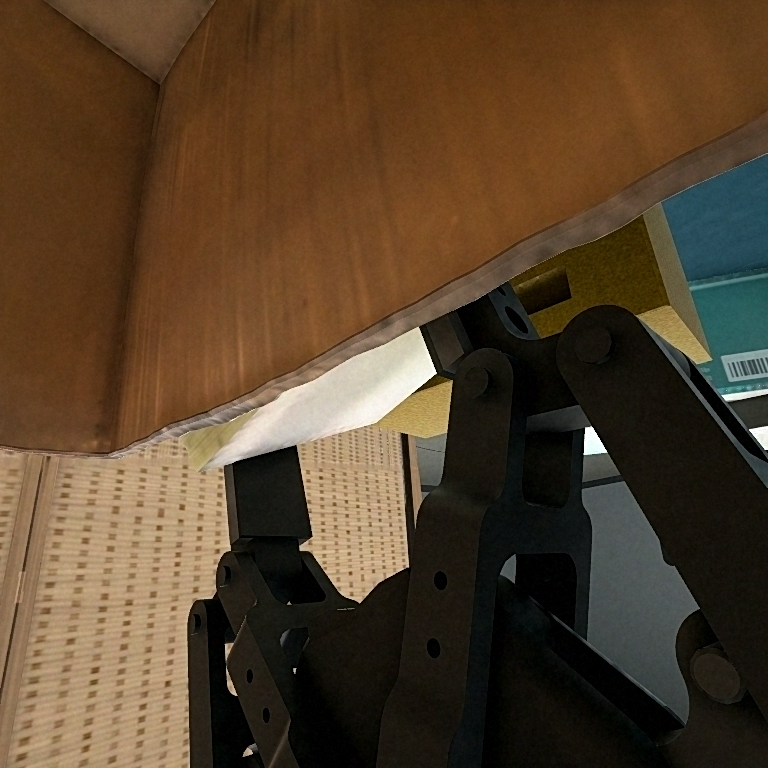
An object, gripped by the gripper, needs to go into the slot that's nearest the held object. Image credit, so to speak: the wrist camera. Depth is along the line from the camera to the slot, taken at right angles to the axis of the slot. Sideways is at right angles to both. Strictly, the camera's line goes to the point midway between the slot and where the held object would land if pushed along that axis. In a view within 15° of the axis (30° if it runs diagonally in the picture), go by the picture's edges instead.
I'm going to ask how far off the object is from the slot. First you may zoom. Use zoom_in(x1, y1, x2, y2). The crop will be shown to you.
zoom_in(280, 130, 670, 520)
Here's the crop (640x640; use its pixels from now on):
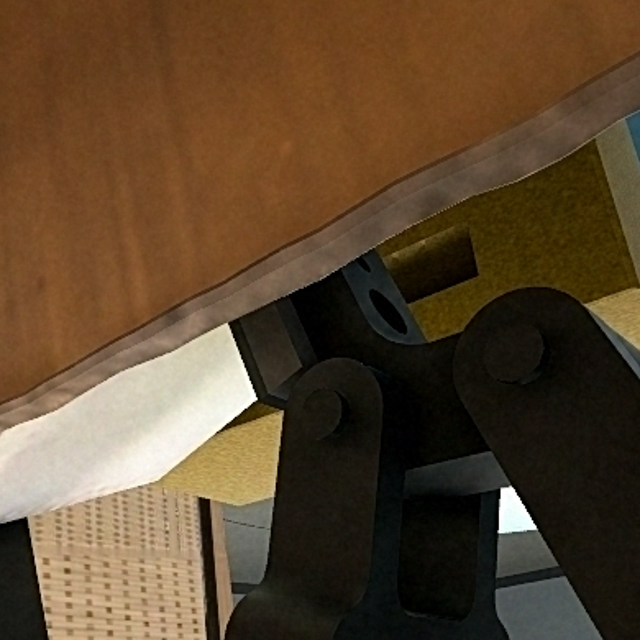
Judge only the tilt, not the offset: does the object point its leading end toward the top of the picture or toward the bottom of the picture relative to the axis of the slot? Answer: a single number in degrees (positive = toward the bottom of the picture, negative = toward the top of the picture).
-13
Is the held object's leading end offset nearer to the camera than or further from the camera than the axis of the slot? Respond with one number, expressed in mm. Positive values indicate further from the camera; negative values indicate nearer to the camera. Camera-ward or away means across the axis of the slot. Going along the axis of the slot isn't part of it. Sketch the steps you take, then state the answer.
Leading end at (249,373), slot at (308,317)
Gap along the axis ≈ 7.3 mm
Pushed straight in, it lands at (269,382)
Its miss has a component of 4.7 px further from the camera
Scale that way ≈ 3.55 px/mm
Offset = 4.7 / 3.55 = 1.3 mm
So: 1.3
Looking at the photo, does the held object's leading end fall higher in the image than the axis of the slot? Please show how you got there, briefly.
Leading end at (249,373), slot at (308,317)
Gap along the axis ≈ 7.3 mm
Pushed straight in, it lands at (269,382)
Its miss has a component of 74.6 px toward the bottom of the picture
Scale that way ≈ 4.61 px/mm
Offset = 74.6 / 4.61 = 16.2 mm
So: no
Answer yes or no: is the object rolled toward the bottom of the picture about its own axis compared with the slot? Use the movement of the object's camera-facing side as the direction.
no
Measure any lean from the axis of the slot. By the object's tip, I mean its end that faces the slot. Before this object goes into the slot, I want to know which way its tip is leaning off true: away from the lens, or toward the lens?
Away from the lens
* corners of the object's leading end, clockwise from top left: (134,442), (363,241), (396,285), (157,481)
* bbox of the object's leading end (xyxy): [134, 241, 396, 481]
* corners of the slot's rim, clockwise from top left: (179,349), (466,220), (479,275), (183,394)
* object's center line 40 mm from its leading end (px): (133,384)
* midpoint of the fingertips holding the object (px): (81,359)
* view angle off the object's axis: 31°
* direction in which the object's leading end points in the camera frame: [0.59, -0.09, 0.80]
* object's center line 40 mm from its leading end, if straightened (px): (115,314)
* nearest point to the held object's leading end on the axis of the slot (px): (288,306)
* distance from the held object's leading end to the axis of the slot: 16.2 mm
